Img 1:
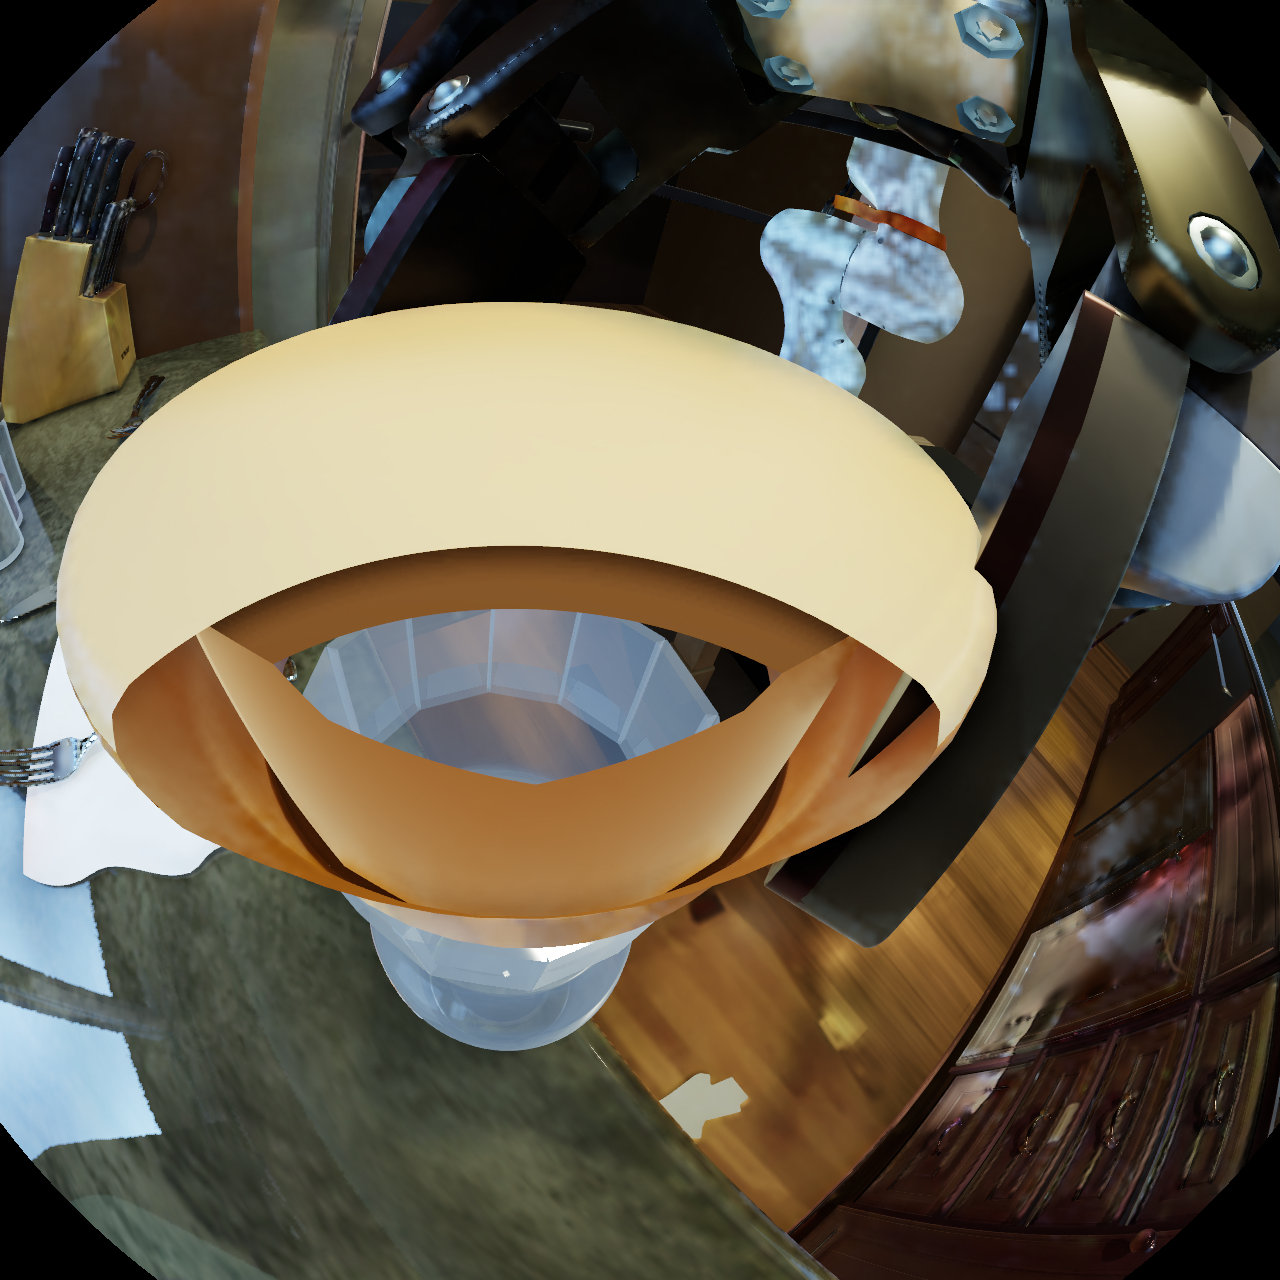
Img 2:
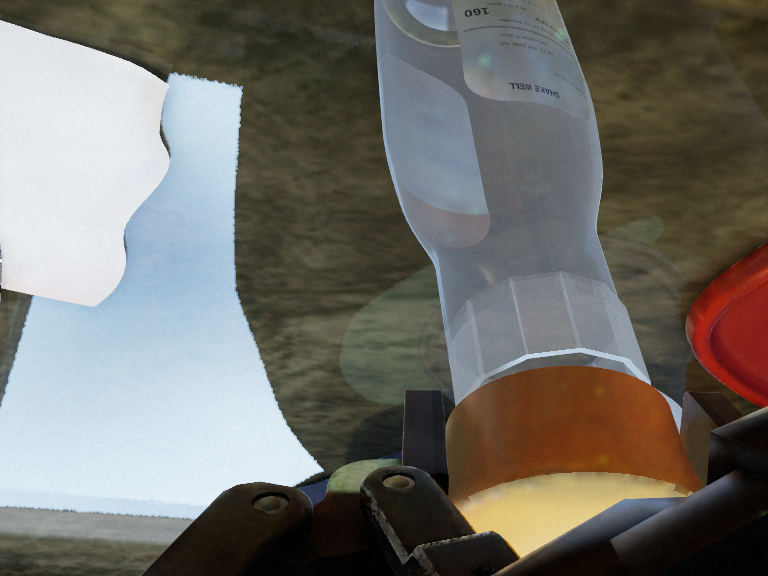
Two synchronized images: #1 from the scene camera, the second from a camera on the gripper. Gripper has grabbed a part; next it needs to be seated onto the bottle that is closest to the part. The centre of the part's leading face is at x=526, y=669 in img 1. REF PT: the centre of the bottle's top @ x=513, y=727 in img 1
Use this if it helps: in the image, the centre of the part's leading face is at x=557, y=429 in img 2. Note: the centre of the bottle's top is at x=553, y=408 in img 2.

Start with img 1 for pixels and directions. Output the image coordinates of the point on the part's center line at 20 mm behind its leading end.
x=536, y=443

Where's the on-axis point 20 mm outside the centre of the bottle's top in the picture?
x=535, y=550

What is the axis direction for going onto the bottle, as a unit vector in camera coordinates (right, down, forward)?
[-0.24, 0.67, 0.70]

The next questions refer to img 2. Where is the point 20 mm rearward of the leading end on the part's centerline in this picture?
x=569, y=522

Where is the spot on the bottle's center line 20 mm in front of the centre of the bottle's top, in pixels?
x=572, y=494

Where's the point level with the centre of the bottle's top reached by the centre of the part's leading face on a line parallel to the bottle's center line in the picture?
x=551, y=403

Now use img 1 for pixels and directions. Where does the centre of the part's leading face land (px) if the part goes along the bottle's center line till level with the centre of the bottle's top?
x=521, y=713

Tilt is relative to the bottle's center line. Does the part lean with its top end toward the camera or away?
away

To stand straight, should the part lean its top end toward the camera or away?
toward

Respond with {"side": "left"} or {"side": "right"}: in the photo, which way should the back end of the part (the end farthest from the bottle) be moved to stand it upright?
{"side": "right"}

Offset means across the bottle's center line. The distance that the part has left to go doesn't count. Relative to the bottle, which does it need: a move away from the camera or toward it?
toward

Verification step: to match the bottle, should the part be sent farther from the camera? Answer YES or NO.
NO

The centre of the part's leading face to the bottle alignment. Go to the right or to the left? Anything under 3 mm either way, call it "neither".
neither

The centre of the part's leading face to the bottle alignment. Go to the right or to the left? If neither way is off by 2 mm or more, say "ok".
ok

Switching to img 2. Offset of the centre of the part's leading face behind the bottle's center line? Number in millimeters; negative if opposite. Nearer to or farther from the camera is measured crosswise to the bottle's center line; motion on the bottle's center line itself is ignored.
-1.7

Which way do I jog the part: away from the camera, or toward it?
away
